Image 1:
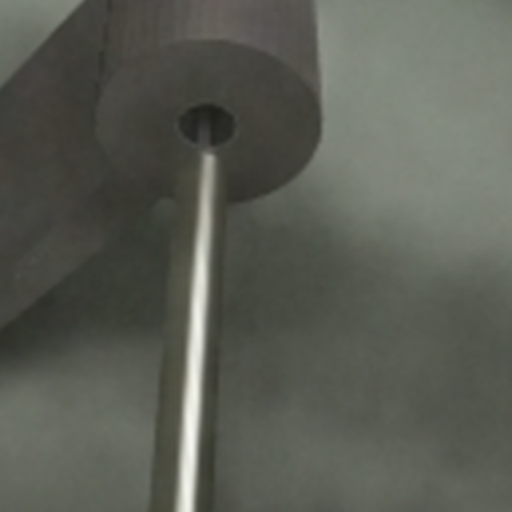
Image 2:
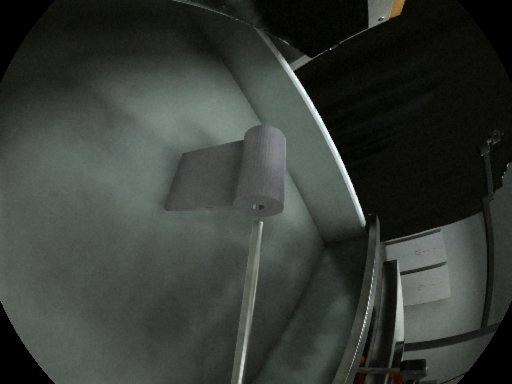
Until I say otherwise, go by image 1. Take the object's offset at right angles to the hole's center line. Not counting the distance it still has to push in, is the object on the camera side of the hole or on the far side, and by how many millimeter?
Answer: On the camera side, 2 mm.
